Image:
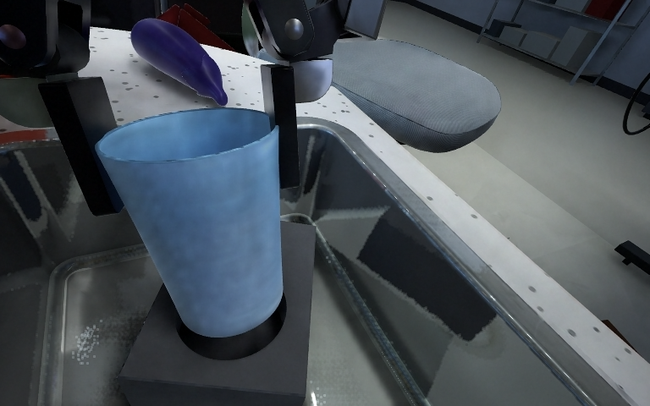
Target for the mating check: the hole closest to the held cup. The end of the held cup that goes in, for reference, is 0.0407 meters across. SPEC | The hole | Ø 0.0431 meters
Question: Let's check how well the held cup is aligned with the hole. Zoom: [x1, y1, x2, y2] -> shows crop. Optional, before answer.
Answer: [40, 20, 400, 380]
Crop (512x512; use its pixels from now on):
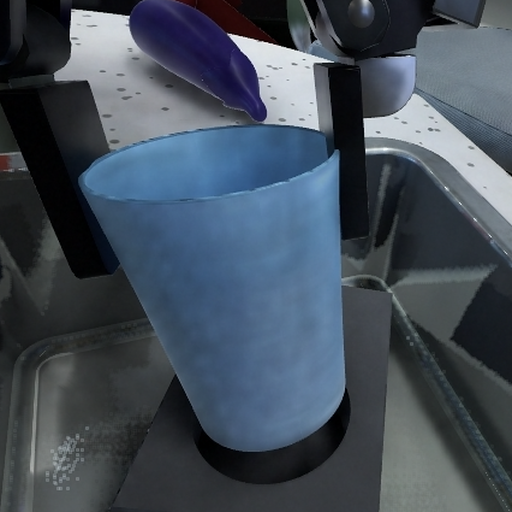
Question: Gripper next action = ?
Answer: Tilt the held cup's rear end 10° right and 12° towards the camera, pivoting on its bottom. Then slide it straight in.
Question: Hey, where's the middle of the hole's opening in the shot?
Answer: [274, 407]
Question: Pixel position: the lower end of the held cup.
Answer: [274, 393]
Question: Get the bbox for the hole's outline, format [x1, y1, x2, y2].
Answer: [191, 347, 350, 484]
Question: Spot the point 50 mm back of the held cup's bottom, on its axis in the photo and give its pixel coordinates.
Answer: [235, 228]
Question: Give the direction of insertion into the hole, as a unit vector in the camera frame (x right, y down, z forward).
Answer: [-0.19, 0.75, 0.63]
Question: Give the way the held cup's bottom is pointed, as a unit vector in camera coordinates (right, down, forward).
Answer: [0.03, 0.86, 0.51]
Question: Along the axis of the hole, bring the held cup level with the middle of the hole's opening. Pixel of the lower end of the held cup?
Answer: [274, 407]
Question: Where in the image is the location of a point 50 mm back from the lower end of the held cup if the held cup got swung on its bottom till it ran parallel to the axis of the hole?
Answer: [277, 253]
